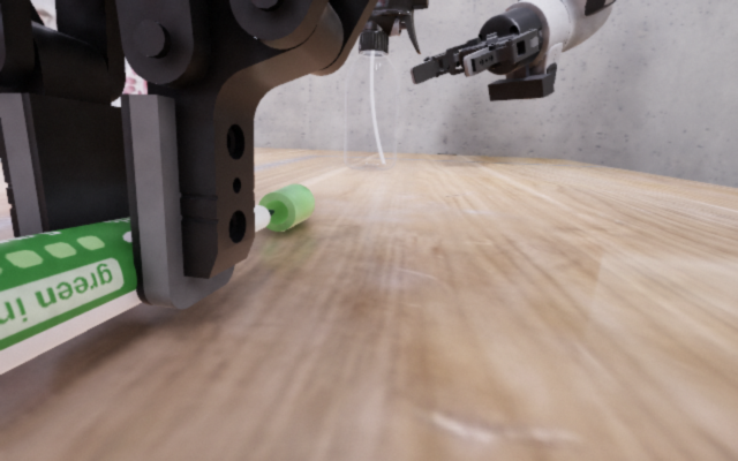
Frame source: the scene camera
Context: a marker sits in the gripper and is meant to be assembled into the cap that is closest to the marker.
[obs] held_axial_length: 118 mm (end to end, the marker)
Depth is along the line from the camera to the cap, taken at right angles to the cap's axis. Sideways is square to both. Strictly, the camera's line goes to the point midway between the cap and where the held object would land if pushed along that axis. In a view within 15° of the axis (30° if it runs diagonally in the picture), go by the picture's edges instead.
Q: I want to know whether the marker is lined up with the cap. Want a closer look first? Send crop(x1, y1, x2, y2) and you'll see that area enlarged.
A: crop(220, 140, 340, 260)
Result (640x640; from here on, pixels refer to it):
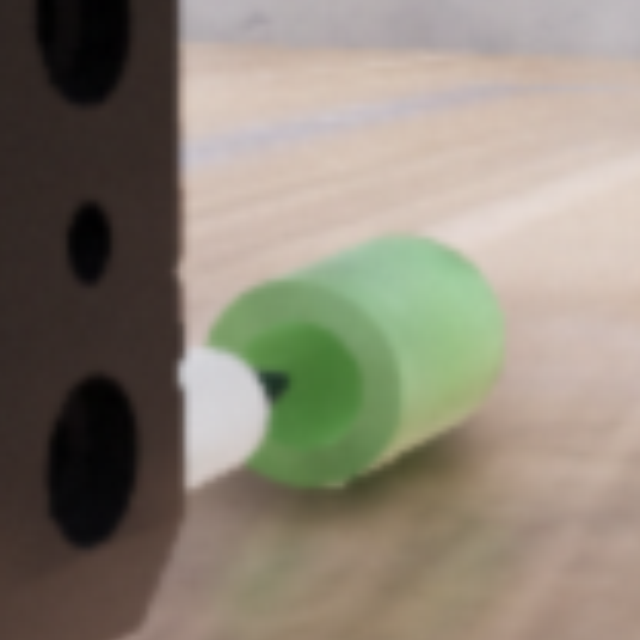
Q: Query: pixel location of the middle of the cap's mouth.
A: (299, 385)
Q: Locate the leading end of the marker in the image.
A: (270, 386)
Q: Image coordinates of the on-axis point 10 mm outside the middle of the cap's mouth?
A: (240, 413)
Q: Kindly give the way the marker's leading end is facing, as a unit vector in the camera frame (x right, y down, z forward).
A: [0.18, -0.20, 0.96]
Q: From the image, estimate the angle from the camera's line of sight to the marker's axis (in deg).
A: 26.8°
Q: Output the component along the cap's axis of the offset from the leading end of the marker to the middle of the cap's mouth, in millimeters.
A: 9.6 mm
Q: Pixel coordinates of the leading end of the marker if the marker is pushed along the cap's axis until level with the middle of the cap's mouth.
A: (325, 361)
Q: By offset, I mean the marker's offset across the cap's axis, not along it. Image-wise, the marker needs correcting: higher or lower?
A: Lower
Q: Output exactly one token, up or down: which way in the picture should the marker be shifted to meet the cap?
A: down
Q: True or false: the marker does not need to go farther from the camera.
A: False
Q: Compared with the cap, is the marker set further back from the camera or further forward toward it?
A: Further forward
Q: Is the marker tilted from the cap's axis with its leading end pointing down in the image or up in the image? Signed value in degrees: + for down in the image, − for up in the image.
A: 2.8
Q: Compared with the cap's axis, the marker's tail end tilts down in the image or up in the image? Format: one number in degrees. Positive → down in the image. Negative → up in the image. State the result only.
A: -2.8
